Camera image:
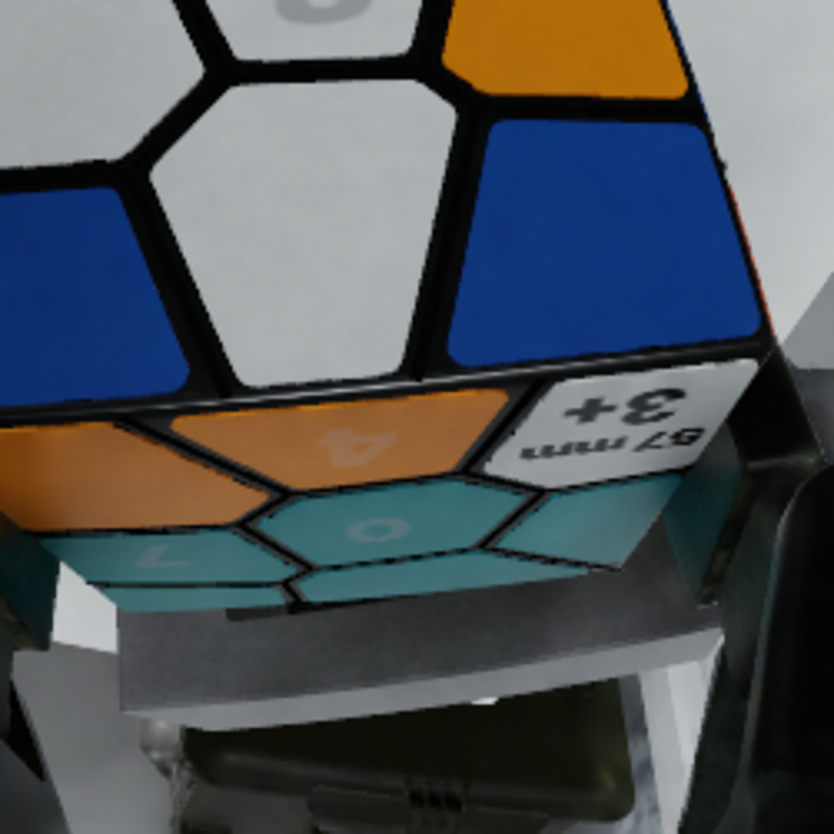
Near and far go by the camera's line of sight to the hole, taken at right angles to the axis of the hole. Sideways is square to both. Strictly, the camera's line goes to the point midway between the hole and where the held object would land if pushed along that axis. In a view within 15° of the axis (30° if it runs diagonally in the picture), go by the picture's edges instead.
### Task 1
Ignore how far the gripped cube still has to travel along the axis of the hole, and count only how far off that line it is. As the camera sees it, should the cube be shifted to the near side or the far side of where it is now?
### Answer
the far side

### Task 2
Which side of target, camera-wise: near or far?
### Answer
Near.

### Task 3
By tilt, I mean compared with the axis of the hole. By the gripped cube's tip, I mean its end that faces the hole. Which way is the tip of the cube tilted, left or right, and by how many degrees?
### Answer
Left, 10 degrees
